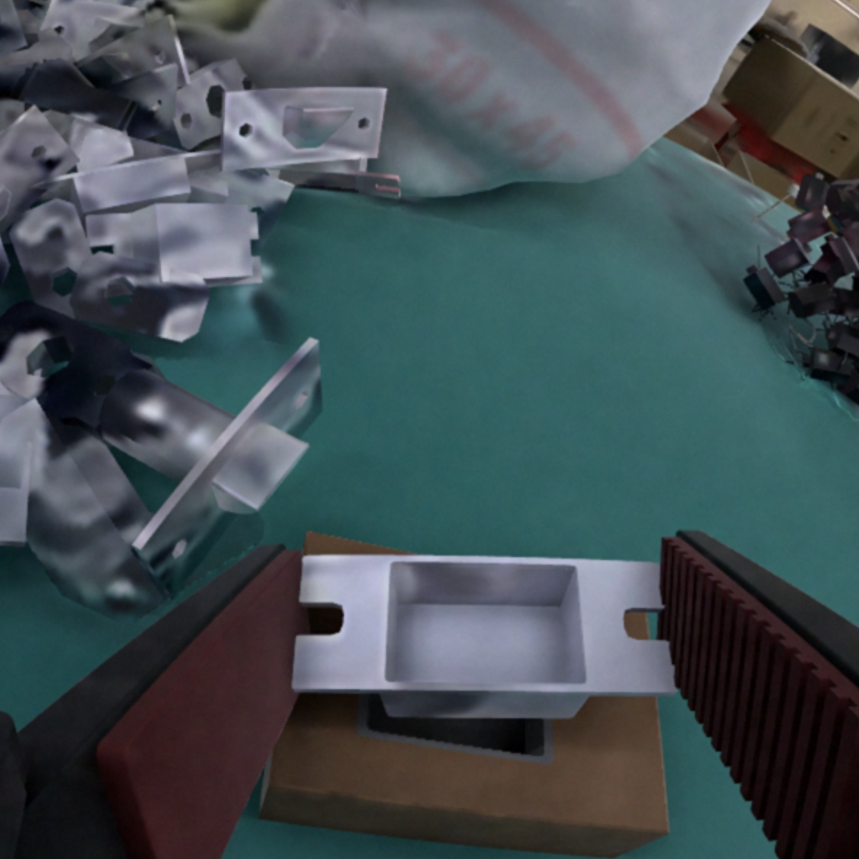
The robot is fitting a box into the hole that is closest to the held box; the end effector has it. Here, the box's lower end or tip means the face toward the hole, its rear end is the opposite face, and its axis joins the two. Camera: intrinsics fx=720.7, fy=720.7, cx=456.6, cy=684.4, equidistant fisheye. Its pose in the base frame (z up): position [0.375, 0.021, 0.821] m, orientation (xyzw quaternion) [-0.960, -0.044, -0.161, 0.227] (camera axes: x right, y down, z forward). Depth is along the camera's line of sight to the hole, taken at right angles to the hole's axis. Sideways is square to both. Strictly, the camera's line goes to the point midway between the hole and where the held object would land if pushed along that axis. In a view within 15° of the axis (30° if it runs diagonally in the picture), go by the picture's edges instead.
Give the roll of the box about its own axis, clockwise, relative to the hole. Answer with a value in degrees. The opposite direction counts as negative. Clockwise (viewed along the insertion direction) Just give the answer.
-2.1
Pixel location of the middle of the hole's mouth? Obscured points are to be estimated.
(460, 683)
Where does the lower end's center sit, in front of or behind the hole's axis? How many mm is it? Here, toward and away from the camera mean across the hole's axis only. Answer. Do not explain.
0.5 mm in front
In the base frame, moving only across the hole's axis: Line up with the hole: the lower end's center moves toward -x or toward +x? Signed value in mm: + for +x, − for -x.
0.2
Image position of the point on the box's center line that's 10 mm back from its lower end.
(483, 633)
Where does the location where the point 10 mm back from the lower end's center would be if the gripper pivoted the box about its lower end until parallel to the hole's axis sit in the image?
(501, 632)
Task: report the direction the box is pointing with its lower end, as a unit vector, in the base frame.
[0.30, 0.06, -0.95]
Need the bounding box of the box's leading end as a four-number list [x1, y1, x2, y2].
[385, 601, 574, 720]
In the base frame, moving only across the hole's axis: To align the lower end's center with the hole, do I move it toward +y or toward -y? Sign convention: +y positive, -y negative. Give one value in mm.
0.4
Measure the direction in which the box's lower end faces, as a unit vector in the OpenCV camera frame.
[-0.03, 0.39, 0.92]
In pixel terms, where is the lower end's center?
(480, 659)
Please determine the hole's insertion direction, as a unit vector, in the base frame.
[0.00, 0.00, -1.00]
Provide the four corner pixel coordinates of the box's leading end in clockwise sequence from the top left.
(390, 601), (566, 604), (574, 720), (385, 718)
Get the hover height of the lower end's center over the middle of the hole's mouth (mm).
11.1
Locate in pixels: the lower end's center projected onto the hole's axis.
(481, 657)
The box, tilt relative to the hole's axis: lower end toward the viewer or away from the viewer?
away
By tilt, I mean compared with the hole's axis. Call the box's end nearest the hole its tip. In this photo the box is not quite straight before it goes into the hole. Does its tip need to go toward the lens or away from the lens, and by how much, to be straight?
Toward the lens, 12.6°
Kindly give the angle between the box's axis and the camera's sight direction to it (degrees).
25.6
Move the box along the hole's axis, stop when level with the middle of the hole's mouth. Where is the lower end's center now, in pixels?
(459, 685)
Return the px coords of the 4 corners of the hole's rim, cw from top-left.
(377, 610), (540, 643), (544, 757), (366, 730)
